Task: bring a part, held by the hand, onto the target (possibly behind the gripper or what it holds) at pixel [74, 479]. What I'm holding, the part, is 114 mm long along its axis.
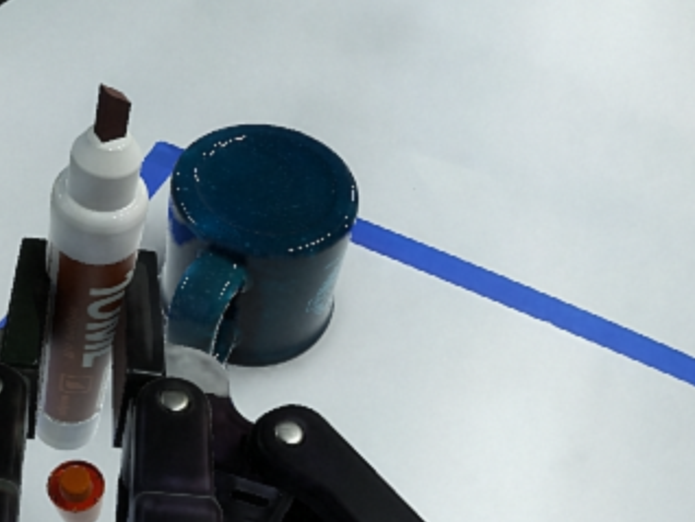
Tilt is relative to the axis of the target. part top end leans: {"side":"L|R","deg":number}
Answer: {"side":"R","deg":8}
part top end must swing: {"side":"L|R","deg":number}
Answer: {"side":"L","deg":8}
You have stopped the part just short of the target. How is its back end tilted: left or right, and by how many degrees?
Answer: Right, 8°
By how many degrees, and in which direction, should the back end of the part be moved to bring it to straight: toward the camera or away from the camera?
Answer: 3°, away from the camera
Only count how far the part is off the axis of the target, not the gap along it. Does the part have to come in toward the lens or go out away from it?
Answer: in
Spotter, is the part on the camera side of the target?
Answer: No
